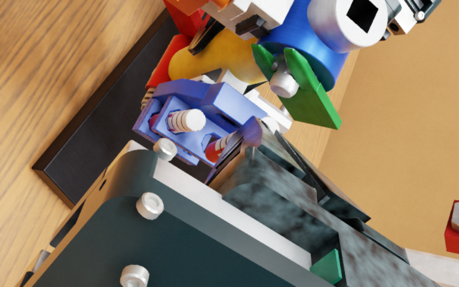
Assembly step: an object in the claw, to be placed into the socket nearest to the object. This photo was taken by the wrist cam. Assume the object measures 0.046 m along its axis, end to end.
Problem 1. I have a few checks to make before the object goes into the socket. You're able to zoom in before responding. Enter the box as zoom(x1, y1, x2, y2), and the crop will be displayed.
zoom(150, 110, 250, 210)
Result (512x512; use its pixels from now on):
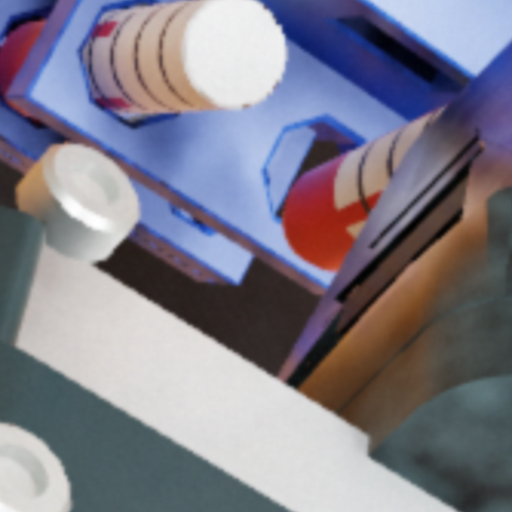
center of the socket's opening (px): (318, 178)
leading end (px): (317, 226)
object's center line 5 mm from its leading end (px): (344, 214)
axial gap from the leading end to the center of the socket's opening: 9.0 mm
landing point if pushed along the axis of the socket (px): (269, 224)
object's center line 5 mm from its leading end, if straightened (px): (344, 227)
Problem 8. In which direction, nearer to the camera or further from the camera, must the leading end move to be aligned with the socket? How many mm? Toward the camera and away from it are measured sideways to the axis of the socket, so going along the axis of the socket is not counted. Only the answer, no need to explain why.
further, 4.7 mm
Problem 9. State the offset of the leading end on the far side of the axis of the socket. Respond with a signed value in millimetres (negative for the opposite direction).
-4.7
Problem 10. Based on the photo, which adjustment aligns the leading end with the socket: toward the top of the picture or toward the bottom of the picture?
up
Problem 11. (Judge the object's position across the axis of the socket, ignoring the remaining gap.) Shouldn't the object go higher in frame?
Yes
